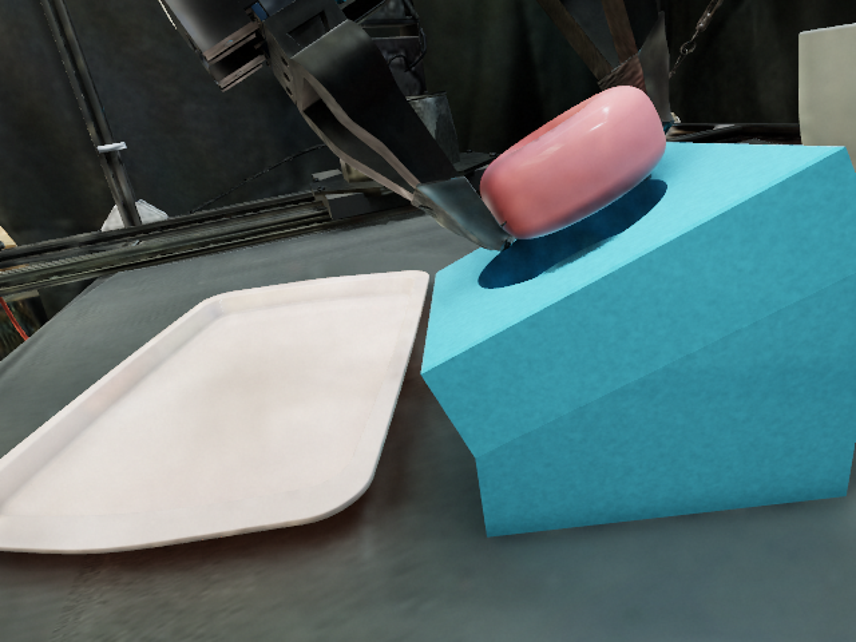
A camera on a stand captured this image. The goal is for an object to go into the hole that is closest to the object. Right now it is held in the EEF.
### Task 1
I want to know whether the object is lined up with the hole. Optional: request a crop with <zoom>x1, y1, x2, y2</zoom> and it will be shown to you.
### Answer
<zoom>430, 20, 800, 390</zoom>
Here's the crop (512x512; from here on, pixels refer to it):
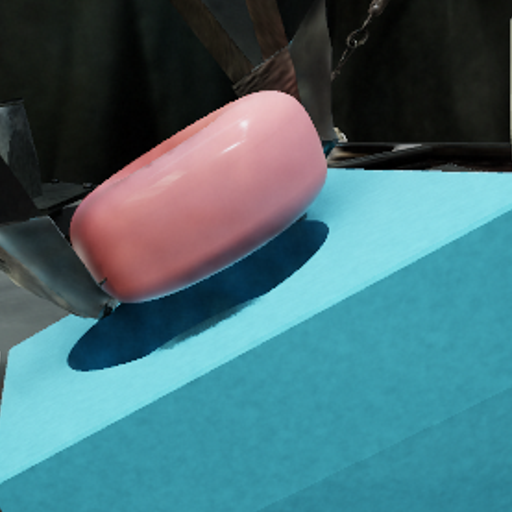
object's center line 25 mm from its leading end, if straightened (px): (169, 153)
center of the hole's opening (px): (188, 294)
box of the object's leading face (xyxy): [122, 187, 325, 308]
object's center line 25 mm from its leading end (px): (166, 154)
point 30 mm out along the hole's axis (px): (124, 174)
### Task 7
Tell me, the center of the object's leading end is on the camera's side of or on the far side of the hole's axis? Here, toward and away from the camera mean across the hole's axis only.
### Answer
far side
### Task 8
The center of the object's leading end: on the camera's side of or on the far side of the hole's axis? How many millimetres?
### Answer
far side, 15.9 mm
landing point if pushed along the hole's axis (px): (223, 258)
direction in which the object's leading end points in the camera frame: [0.54, 0.81, 0.24]
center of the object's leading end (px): (217, 248)
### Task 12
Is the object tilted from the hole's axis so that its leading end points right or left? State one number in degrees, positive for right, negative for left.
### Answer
1
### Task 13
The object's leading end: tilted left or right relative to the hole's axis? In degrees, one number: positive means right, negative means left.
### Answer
1
